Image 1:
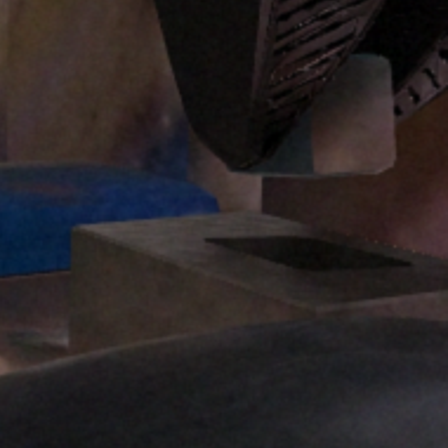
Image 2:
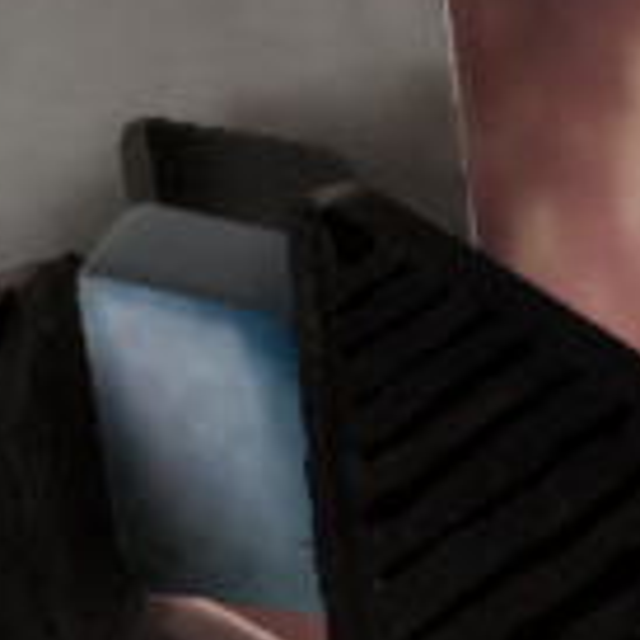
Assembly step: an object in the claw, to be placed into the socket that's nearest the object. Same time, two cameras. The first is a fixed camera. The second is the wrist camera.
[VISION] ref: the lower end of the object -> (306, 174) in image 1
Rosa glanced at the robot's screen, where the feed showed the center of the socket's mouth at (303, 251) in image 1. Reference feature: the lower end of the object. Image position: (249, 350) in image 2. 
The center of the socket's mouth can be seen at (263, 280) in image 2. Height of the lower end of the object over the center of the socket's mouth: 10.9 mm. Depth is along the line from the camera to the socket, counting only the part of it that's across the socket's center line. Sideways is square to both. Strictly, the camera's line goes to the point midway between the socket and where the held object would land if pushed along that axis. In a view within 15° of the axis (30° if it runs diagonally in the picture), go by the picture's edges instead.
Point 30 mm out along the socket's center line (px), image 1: (312, 35)
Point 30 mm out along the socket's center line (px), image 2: (213, 516)
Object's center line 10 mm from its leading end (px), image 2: (225, 411)
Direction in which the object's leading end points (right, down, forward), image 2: [0.15, -0.20, 0.97]
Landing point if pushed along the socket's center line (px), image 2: (264, 280)
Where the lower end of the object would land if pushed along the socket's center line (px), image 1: (303, 251)

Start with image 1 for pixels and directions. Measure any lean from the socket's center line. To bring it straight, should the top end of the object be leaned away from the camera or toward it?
Lean it 4 degrees toward the camera.

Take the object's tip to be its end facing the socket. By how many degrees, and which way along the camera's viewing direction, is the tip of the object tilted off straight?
4° toward the camera
